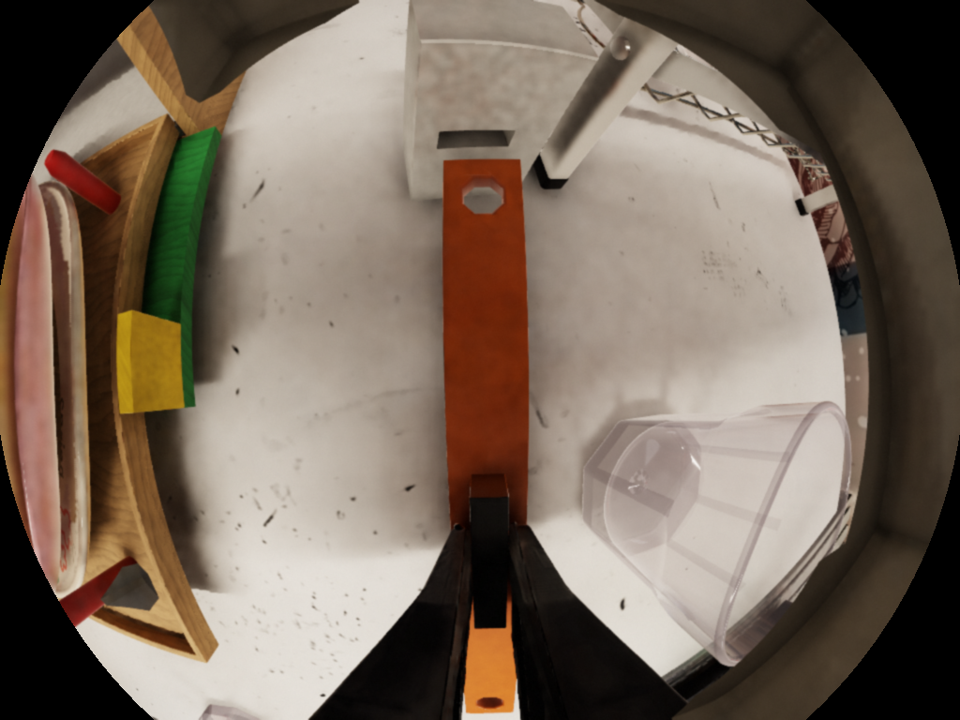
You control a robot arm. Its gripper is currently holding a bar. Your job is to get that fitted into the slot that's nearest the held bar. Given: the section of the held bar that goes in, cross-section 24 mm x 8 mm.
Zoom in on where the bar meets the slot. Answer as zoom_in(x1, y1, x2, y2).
zoom_in(330, 40, 700, 410)
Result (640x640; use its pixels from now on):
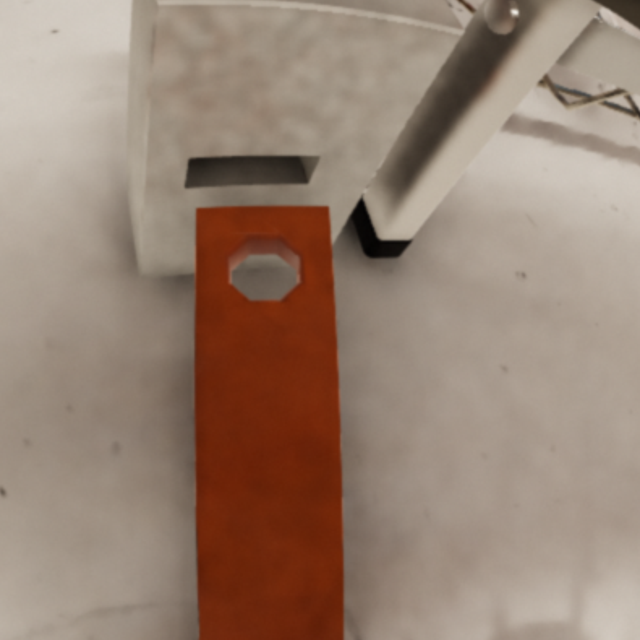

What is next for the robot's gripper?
Tilt the bar's tail end 11 degrees to the right and 3 degrees toward the viewer, pivoting on its leading end. Roll it 12 degrees clockwise, as seen from its tail end. Move the bar 1.7 mm toward the viewer. Then push it straight in.
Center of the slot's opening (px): [252, 170]
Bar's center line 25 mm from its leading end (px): [265, 337]
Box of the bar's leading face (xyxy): [195, 205, 329, 227]
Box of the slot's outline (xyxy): [184, 156, 321, 188]
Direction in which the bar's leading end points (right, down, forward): [-0.02, -1.00, -0.04]
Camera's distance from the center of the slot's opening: 11.8 cm
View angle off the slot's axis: 51 degrees
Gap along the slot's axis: 10.1 mm
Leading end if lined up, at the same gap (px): [262, 210]
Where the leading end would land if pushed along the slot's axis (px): [252, 175]
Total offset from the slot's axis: 1.7 mm
